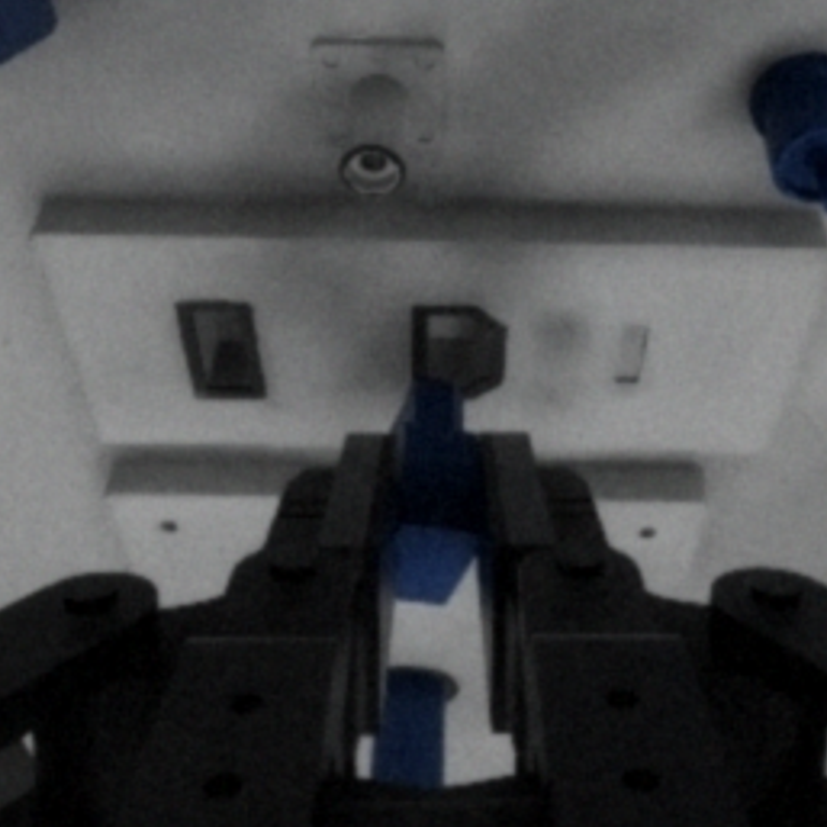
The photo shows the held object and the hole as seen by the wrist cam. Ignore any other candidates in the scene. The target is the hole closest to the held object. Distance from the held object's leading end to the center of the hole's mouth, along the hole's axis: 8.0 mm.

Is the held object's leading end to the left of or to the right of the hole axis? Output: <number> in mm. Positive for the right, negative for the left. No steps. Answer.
-4.8
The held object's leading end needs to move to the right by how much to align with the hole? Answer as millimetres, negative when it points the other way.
4.8
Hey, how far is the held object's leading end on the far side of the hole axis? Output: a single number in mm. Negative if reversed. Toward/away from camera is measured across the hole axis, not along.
3.8
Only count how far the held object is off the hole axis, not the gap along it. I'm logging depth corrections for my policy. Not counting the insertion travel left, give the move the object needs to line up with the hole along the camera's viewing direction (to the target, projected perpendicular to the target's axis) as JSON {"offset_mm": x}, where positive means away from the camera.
{"offset_mm": -3.8}
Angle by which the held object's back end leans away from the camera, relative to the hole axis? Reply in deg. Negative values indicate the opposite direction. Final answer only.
2.0
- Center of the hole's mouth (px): (458, 355)
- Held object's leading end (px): (426, 409)
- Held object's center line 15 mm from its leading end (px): (425, 494)
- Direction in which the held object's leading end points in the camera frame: [-0.02, -0.72, 0.70]
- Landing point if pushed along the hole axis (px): (427, 370)
